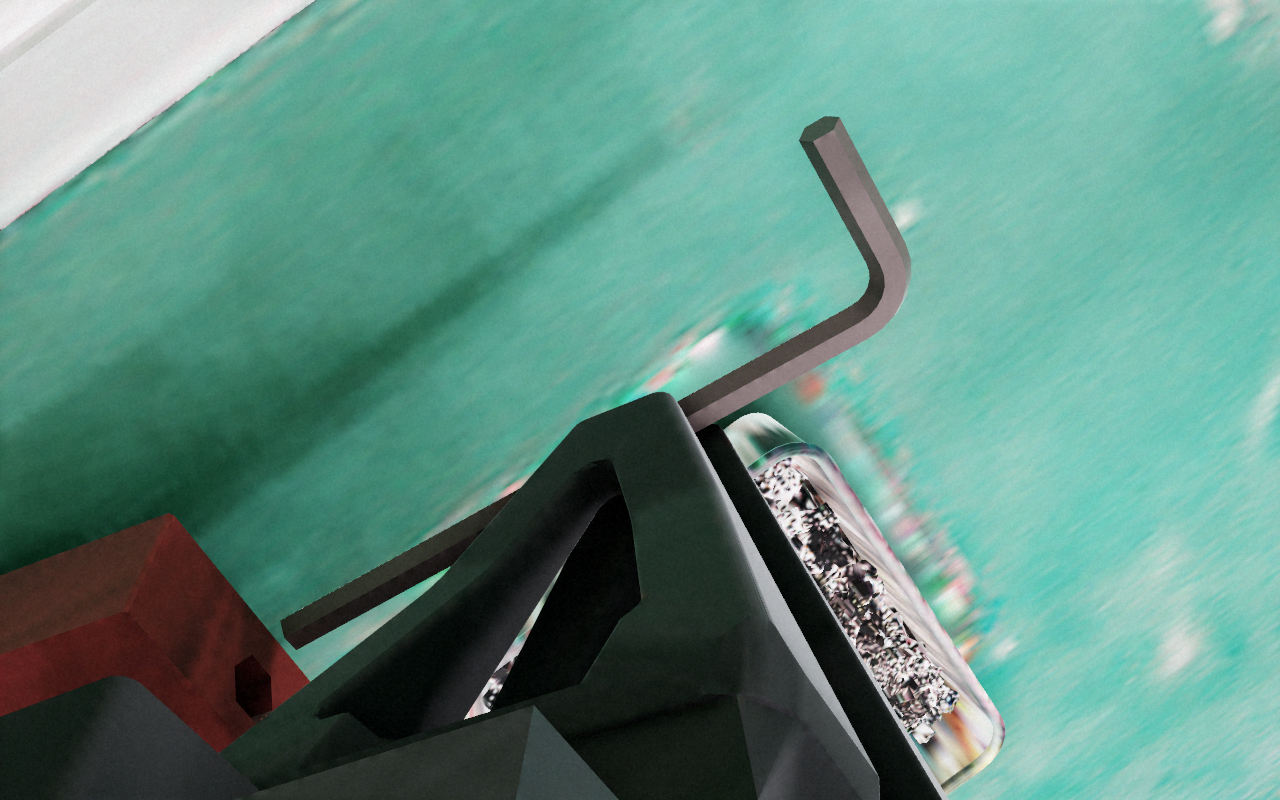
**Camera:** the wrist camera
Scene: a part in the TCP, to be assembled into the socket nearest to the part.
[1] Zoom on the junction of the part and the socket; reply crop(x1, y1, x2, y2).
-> crop(140, 470, 470, 800)
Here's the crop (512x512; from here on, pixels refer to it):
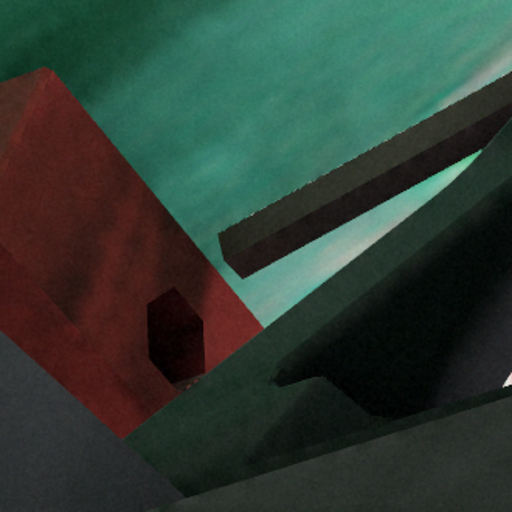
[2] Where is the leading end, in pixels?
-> [236, 252]
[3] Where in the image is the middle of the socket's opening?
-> [176, 339]
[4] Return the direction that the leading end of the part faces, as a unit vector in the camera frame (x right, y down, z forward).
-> [-0.86, 0.48, 0.18]
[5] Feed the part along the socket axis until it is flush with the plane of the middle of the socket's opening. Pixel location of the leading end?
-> [170, 274]
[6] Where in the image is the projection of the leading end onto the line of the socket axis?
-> [242, 317]
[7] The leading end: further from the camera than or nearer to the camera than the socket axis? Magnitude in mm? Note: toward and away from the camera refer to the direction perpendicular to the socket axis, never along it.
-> 2.0 mm further
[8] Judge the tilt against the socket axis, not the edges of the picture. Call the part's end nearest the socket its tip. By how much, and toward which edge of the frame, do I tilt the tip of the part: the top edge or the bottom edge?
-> 10° toward the top edge
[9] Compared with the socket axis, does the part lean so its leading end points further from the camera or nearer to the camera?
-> nearer
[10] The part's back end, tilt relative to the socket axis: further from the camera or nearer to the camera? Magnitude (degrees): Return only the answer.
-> 3° further
